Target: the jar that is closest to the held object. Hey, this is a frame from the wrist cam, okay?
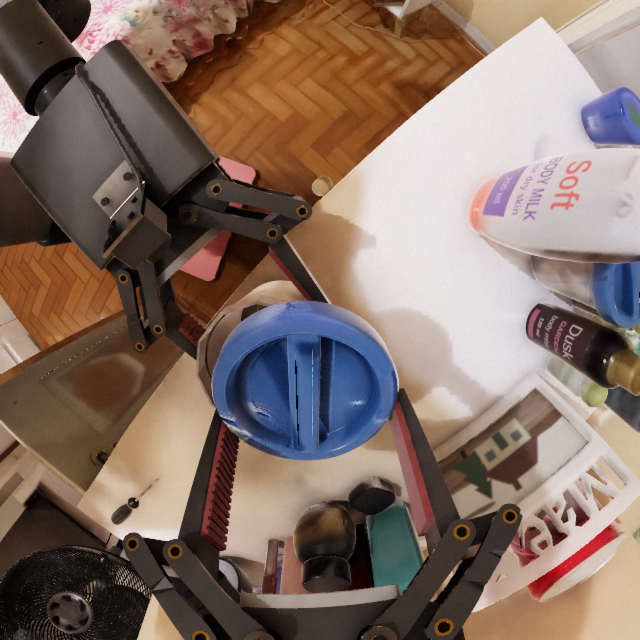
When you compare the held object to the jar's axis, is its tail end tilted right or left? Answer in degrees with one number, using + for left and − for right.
-3
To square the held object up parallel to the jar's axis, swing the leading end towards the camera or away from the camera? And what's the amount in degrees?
Away, 9°
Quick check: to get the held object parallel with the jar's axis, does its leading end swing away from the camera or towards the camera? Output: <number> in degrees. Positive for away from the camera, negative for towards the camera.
9
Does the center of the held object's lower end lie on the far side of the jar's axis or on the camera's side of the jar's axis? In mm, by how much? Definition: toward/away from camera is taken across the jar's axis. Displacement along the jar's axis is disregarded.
Camera's side, 5.1 mm
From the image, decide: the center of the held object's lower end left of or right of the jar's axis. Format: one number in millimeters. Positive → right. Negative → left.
21.0
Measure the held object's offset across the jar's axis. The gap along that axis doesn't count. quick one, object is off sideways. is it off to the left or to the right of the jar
to the right
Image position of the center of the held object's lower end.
(304, 380)
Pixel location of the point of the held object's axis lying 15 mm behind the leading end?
(304, 399)
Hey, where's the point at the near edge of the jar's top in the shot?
(276, 303)
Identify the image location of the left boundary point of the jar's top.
(194, 358)
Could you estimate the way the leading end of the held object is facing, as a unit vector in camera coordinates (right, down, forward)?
[-0.04, -0.44, 0.90]
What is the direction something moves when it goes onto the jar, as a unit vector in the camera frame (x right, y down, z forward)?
[-0.02, -0.29, 0.96]
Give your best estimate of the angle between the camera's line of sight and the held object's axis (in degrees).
37°
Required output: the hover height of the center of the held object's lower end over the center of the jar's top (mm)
8.6 mm
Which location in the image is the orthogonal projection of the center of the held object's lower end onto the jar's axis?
(261, 380)
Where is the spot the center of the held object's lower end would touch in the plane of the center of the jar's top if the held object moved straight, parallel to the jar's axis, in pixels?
(304, 372)
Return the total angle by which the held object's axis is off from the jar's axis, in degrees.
9°
